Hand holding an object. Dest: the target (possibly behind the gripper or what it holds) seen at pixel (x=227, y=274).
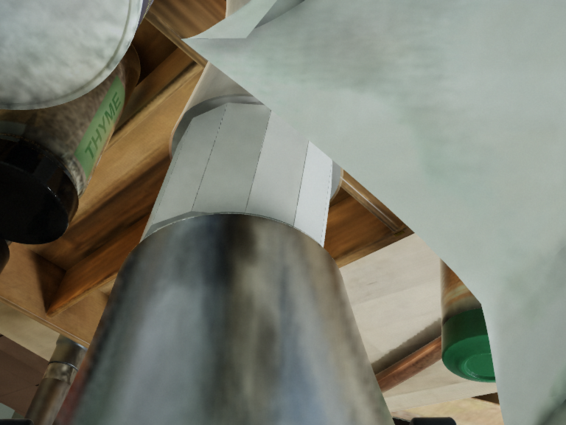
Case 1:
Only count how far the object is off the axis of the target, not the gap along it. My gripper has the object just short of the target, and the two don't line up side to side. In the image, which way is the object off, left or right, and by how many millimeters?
Right, 2.2 mm
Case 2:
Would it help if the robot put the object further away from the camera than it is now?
Yes
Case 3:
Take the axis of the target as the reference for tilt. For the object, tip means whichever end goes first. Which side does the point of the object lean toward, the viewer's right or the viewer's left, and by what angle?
The viewer's left, 9°
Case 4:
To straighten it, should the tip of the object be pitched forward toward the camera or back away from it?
The tip should be pitched forward toward the camera.
